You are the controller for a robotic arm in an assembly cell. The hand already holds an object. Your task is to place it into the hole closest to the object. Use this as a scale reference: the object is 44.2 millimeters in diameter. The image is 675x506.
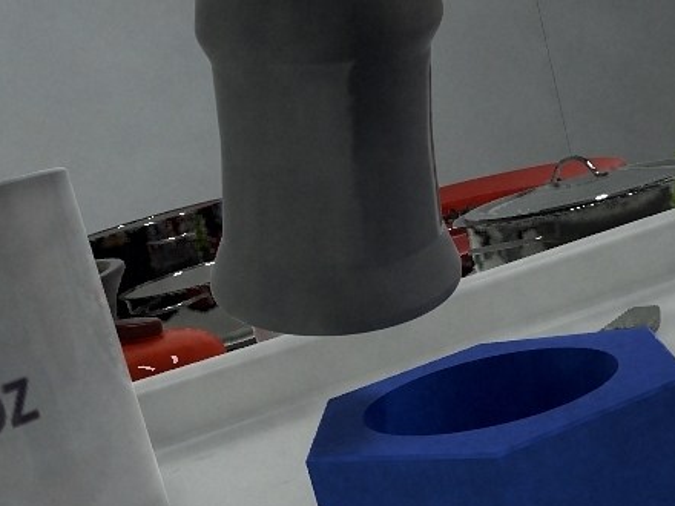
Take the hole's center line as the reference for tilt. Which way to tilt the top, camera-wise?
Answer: Away from the camera.
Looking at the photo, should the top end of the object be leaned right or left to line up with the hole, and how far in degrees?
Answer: Left, 11°
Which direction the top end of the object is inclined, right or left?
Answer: It is inclined to the right.
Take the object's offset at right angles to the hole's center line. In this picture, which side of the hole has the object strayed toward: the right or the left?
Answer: It has strayed toward the left.
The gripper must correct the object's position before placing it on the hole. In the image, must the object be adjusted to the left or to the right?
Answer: To the right
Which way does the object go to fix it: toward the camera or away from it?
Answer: Toward the camera, 4 mm.
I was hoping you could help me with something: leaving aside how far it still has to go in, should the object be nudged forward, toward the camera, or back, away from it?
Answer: forward
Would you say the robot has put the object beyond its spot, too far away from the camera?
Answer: Yes
